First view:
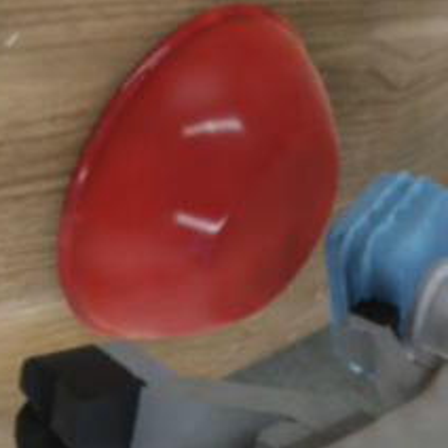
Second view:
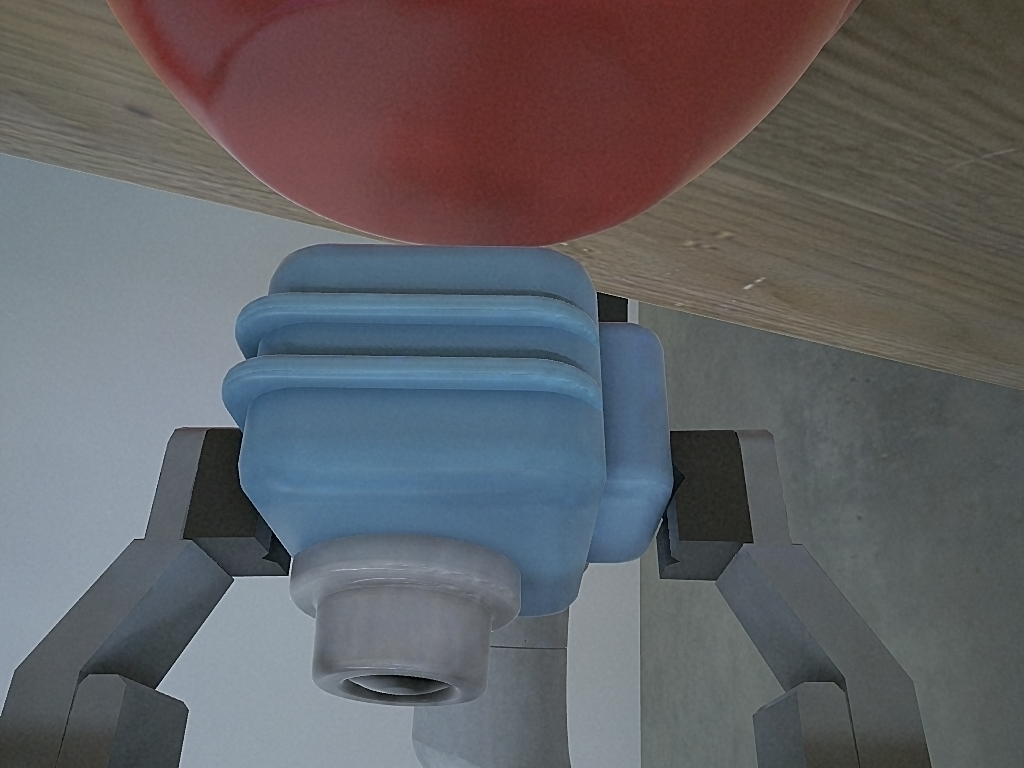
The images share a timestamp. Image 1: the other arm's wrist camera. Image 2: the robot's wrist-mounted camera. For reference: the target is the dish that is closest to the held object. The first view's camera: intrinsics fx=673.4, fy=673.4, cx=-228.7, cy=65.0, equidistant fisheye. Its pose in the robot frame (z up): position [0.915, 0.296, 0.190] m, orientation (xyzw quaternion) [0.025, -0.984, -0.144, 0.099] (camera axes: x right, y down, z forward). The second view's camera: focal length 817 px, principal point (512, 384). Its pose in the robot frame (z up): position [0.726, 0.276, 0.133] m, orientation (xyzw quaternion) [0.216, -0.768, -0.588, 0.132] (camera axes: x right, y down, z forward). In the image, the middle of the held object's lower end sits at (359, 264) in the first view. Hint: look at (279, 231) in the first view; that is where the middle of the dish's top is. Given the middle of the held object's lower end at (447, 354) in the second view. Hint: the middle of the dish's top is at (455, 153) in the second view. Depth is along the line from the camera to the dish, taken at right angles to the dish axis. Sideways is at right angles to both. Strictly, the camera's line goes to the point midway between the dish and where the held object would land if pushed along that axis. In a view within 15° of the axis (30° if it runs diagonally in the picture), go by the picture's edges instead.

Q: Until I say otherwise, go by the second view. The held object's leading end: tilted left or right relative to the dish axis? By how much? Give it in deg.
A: 1° left
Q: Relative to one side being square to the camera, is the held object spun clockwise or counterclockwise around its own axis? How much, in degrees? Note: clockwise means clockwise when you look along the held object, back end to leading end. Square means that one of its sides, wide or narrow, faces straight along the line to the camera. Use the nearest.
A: 6° counterclockwise
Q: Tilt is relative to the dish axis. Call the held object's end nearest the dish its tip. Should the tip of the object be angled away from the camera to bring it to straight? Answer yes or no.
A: no
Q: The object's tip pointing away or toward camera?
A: away
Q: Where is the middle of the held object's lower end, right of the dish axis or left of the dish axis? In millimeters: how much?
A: 1.3 mm right
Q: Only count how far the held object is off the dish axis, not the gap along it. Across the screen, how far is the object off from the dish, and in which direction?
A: 1.3 mm to the right
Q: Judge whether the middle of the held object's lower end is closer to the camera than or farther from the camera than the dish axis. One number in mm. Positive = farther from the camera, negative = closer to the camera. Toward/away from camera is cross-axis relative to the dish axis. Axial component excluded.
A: -8.0
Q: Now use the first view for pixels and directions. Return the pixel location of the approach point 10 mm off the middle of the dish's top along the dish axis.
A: (296, 243)
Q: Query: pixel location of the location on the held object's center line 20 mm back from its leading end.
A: (400, 279)
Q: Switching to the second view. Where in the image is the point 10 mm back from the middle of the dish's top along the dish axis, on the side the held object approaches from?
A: (451, 201)
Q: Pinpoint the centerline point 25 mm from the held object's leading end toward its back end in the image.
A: (438, 496)
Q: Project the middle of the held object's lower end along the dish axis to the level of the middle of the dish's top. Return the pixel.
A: (464, 130)
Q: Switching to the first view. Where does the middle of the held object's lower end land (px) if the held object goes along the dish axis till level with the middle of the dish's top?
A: (283, 214)
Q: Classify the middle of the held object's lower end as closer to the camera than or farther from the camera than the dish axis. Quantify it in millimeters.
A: 4.8 mm closer
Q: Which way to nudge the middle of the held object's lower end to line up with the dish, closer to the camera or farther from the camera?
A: Farther
